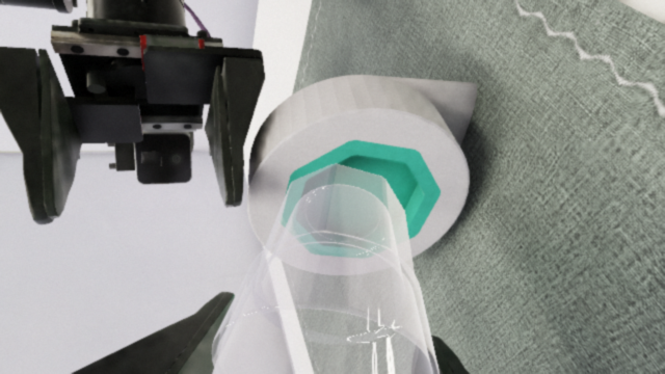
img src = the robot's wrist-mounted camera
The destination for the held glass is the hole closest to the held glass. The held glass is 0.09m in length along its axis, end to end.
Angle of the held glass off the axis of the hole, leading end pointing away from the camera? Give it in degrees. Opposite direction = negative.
+5
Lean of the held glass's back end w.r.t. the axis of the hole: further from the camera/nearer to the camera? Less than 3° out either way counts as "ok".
Nearer
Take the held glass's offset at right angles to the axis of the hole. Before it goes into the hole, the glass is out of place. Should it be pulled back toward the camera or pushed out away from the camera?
Pushed out
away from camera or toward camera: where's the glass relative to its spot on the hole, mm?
toward camera, 4.4 mm
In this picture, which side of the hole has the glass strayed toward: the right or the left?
It has strayed toward the left.
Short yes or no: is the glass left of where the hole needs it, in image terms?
Yes
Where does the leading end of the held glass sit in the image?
(342,214)
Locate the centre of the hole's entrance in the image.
(360,207)
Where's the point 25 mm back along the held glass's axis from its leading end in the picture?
(338,247)
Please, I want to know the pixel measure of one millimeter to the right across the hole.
1.8
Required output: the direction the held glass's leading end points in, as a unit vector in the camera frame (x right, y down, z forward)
[0.10, -0.61, 0.79]
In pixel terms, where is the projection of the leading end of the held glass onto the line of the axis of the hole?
(362,215)
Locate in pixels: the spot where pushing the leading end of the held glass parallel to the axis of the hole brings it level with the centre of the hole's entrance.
(340,205)
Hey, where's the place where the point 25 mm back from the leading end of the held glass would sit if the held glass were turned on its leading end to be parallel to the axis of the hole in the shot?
(349,249)
